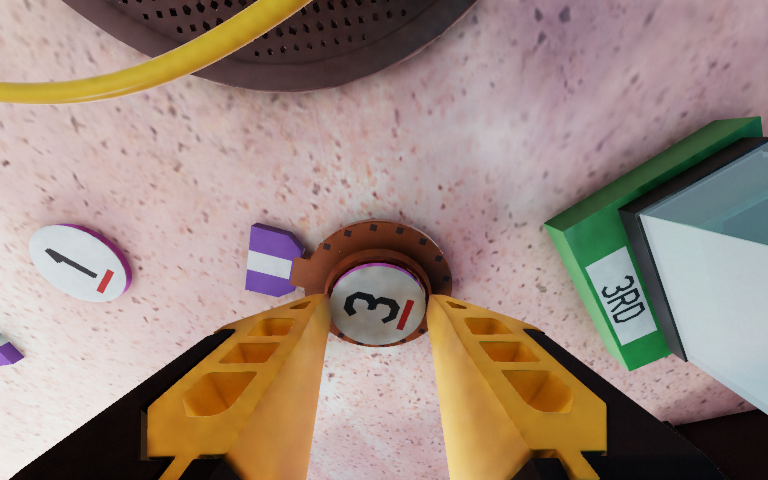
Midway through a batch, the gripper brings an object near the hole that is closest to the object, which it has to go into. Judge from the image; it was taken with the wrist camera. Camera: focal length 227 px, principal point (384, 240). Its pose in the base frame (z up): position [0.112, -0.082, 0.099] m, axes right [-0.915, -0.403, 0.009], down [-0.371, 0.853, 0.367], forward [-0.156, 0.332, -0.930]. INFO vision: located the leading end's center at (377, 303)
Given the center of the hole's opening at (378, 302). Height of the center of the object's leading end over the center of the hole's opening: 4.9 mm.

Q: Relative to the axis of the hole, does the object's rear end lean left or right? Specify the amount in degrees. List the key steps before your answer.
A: Leading end at (377, 303)
10 mm back along its center line: (377, 320)
If it were straight, that would be at (377, 319)
The difference has a component of 0.3 px right
At about 2.57 px/mm, that's 0.3 / 2.57 = 0.1 mm
Its rear end leans asin(0.1 / 10) = 1° that way, so its leading end points left
=> right, 1°
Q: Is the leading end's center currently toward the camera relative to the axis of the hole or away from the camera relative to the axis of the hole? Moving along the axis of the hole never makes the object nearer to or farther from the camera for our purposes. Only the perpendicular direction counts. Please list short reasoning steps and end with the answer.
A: Leading end at (377, 303), hole at (378, 302)
Gap along the axis ≈ 4.9 mm
Pushed straight in, it lands at (377, 296)
Its miss has a component of 5.2 px toward the camera
Scale that way ≈ 1.84 px/mm
Offset = 5.2 / 1.84 = 2.8 mm
=> toward
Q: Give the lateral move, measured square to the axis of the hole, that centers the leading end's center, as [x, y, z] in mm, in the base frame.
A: [-1.2, 2.5, 0.0]
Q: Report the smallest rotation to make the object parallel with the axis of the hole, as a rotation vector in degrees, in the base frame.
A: [0, 1, 0]
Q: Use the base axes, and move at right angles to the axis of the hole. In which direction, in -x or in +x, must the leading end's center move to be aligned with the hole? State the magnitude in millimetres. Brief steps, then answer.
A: Move right ≈ 0.2 mm, along [-0.93, -0.37, 0.00]
Move away from the camera ≈ 2.8 mm, along [-0.37, 0.93, 0.00]
x: 0.2 × -0.93 + 2.8 × -0.37 = -1.2 mm
=> -x, 1.2 mm
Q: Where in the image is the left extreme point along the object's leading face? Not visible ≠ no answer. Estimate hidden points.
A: (330, 303)
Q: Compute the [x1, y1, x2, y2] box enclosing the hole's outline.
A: [331, 260, 424, 338]
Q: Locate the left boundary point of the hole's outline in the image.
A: (330, 301)
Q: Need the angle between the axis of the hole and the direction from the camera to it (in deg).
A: 37°
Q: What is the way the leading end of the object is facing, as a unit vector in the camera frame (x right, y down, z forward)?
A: [-0.02, -0.37, 0.93]
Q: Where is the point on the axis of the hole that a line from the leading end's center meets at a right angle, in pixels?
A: (377, 309)
